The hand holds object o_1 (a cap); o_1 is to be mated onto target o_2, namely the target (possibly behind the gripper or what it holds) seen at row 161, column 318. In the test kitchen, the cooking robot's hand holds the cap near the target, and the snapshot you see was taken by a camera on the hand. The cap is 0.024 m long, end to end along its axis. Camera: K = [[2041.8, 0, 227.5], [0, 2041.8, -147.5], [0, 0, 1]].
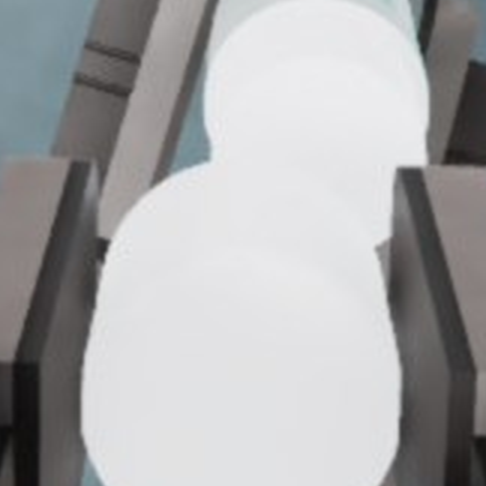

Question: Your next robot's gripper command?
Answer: Tilt the cap's rear end 4° away from the camera, pivoting on its leading end. Move the cap 6.8 mm right and 3.6 mm toward the camera. Then guide it straight on.
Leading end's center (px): x=241, y=294
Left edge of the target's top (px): x=210, y=161
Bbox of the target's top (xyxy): [210, 58, 426, 262]
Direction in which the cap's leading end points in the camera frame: [0.01, -0.13, 0.99]
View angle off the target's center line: 20°
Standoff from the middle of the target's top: 22.7 mm
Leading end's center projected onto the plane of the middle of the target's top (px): x=246, y=197
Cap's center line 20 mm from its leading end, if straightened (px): x=236, y=404
